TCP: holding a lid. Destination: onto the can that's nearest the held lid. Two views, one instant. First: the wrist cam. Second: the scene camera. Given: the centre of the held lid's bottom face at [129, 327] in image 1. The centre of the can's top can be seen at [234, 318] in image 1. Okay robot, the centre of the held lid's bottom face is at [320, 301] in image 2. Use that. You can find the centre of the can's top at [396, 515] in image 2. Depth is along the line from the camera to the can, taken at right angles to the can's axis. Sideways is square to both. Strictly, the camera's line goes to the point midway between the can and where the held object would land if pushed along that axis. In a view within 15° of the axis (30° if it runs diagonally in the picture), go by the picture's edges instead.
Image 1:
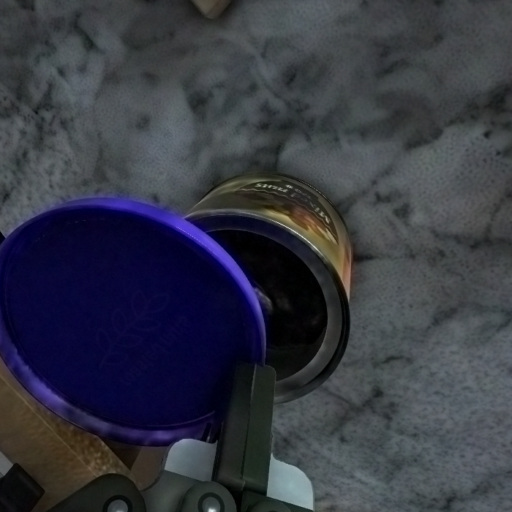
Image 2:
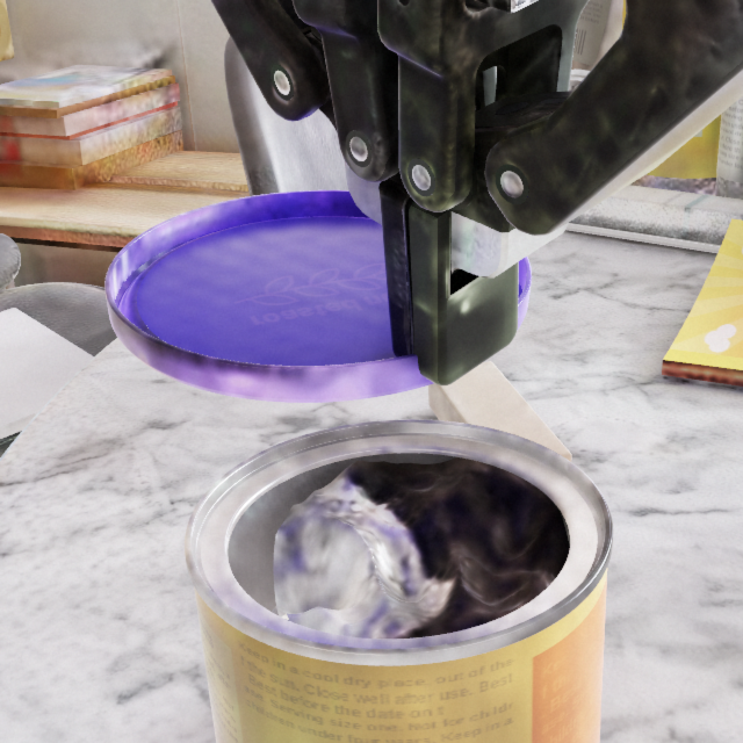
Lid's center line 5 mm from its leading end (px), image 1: [123, 336]
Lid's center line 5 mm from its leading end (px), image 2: [319, 279]
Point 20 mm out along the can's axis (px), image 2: [392, 427]
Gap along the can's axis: 37.6 mm
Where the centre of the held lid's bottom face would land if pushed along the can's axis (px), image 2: [332, 458]
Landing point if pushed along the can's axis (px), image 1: [173, 276]
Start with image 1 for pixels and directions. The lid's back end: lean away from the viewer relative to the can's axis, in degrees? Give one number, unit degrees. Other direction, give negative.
0
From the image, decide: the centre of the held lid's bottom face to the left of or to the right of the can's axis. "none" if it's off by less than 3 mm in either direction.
Left
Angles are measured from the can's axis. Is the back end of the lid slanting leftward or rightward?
It slants rightward.
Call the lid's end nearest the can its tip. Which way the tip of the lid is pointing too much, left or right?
It points too much to the left.
